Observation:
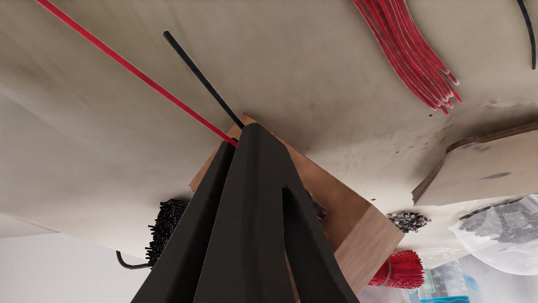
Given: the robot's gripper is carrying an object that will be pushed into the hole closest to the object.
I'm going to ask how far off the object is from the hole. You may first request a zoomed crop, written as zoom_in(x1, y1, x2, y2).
zoom_in(280, 160, 380, 260)
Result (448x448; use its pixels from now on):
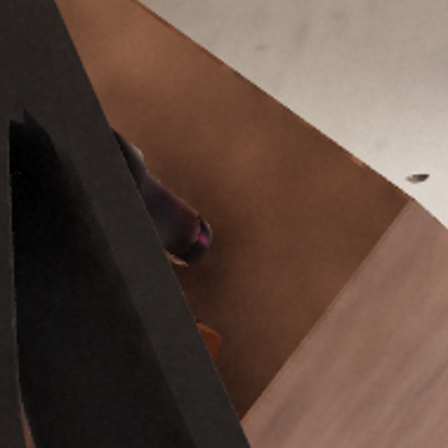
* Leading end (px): [193, 244]
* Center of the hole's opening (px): [174, 358]
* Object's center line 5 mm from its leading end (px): [158, 216]
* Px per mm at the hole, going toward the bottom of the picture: 14.5
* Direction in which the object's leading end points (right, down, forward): [0.57, 0.50, 0.65]
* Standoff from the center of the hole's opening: 1 mm
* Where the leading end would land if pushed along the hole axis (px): [200, 248]
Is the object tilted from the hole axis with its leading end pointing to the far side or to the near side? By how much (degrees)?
Near side, 10°
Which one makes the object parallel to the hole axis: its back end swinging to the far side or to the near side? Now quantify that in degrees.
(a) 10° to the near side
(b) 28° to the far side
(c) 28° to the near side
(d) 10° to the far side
a
